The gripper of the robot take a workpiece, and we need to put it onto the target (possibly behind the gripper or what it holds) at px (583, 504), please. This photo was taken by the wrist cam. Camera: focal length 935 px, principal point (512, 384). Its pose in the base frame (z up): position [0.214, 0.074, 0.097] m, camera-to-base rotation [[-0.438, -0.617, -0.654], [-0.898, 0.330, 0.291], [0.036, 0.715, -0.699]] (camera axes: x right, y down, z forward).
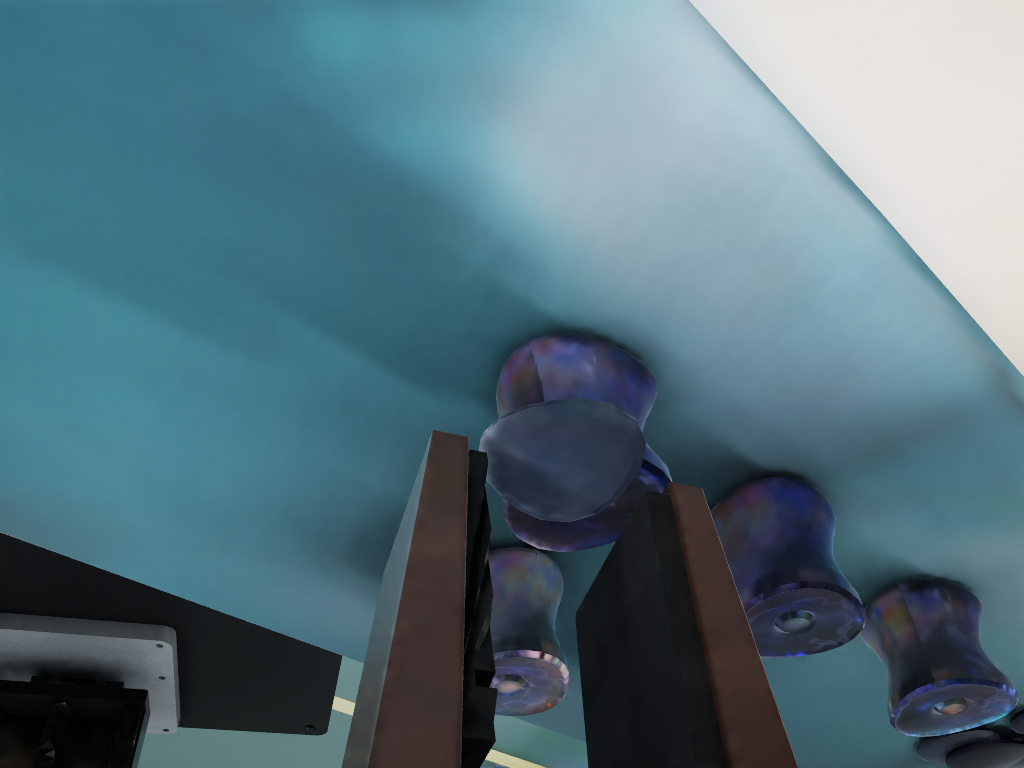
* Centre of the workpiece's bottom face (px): (561, 456)
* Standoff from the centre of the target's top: 2.0 mm
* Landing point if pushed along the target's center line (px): (560, 444)

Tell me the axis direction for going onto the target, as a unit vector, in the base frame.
[0.00, 0.00, -1.00]

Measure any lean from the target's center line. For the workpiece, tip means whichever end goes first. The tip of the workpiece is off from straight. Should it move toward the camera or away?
toward

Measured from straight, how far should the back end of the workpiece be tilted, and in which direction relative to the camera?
7°, away from the camera

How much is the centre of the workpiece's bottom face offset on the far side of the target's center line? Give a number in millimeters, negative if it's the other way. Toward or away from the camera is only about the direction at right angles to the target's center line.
-12.7

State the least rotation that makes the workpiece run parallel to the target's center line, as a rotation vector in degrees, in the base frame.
[-3, -6, 0]
